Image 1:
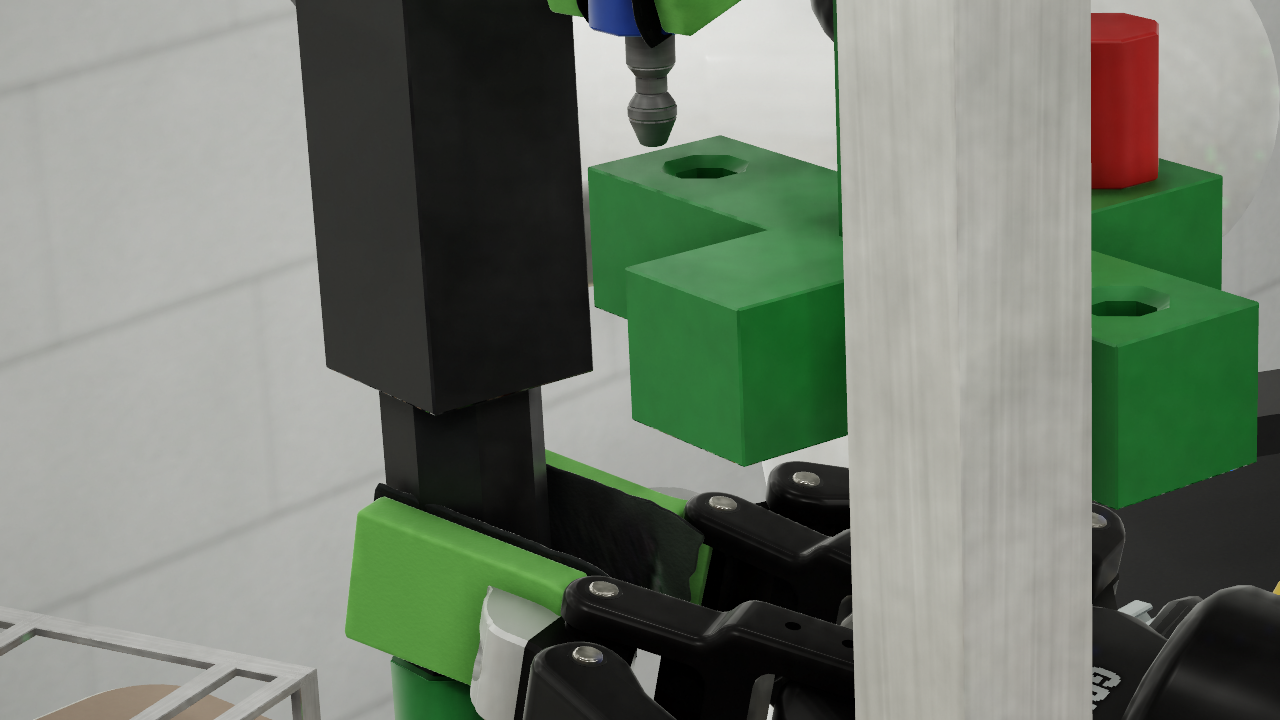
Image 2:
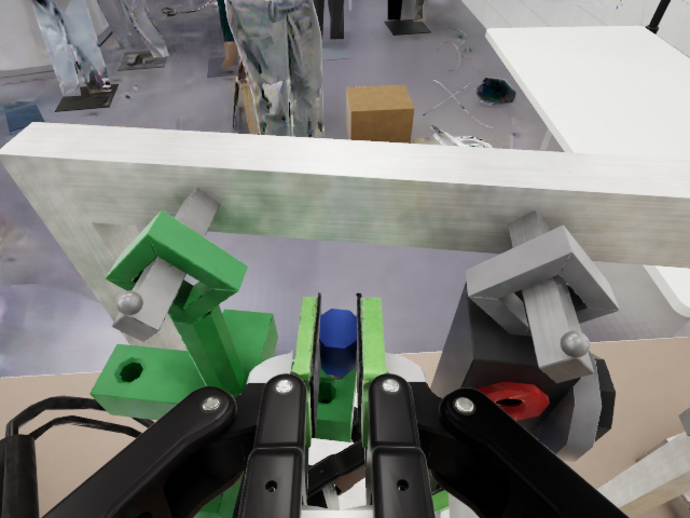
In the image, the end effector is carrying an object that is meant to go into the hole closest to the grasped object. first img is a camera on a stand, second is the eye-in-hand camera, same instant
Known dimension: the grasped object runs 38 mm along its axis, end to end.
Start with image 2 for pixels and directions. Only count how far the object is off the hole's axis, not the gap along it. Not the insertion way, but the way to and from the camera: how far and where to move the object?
4.3 mm closer to the camera
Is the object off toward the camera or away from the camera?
away from the camera
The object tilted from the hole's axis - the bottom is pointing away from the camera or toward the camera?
Away
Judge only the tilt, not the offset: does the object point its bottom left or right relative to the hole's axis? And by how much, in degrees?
Left, 1°
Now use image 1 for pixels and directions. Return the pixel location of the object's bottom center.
(653, 144)
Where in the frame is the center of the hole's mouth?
(704, 166)
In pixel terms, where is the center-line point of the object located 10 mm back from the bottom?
(651, 74)
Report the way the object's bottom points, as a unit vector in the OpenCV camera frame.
[0.03, 0.96, 0.29]
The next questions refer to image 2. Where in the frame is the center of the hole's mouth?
(324, 391)
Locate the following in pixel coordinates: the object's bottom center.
(337, 376)
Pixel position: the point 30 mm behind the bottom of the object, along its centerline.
(338, 339)
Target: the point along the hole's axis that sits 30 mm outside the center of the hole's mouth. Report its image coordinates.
(321, 353)
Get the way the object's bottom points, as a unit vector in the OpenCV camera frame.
[-0.01, 0.66, 0.75]
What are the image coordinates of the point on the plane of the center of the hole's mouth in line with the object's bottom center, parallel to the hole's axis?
(338, 380)
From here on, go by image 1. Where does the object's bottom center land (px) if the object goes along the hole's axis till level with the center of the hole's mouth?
(654, 167)
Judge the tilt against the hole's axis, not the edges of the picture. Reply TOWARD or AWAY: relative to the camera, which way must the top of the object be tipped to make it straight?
TOWARD
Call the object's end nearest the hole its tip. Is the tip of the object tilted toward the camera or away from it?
toward
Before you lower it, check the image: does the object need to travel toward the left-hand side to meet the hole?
No
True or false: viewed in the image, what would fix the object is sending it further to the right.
True
